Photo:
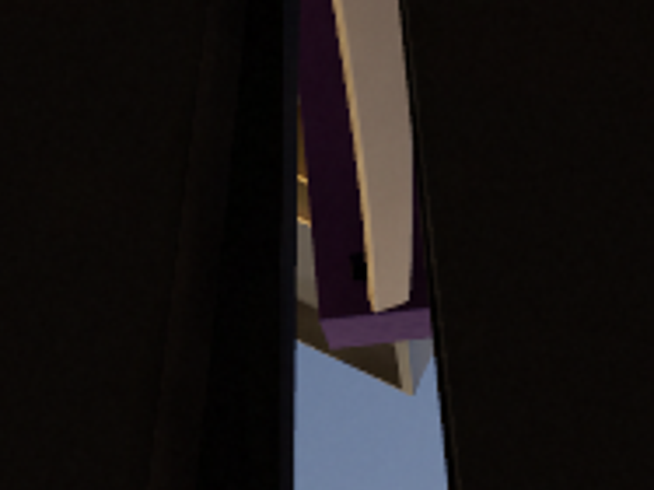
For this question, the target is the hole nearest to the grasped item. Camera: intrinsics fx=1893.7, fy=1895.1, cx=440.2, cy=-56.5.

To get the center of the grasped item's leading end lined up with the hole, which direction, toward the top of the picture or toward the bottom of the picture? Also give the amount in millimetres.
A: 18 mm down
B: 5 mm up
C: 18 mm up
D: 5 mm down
B

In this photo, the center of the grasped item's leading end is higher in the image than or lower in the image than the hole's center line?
Lower

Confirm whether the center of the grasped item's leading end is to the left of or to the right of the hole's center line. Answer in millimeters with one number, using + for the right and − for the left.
3

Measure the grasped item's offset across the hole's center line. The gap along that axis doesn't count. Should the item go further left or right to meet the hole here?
left

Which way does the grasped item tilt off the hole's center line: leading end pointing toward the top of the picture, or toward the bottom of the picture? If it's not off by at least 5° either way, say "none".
none

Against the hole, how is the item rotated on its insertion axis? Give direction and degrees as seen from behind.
Anticlockwise 13.1°

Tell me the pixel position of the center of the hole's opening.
[372, 265]

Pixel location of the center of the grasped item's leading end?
[388, 297]

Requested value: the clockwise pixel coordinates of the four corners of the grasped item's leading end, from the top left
[367, 293], [403, 281], [410, 300], [374, 313]

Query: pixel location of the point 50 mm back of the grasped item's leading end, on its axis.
[382, 234]

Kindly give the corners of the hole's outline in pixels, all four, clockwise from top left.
[348, 254], [393, 249], [396, 276], [351, 281]

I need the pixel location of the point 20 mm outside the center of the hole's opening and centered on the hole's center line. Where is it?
[368, 242]

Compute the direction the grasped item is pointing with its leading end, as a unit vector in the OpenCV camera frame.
[-0.01, 0.34, 0.94]

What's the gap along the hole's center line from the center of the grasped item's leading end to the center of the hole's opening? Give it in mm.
Hard to tell from nearly end-on: about 0 to 26 mm. A look from the side would help.

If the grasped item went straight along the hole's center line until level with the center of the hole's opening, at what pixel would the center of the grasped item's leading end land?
[389, 299]

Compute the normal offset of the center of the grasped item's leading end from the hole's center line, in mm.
6 mm
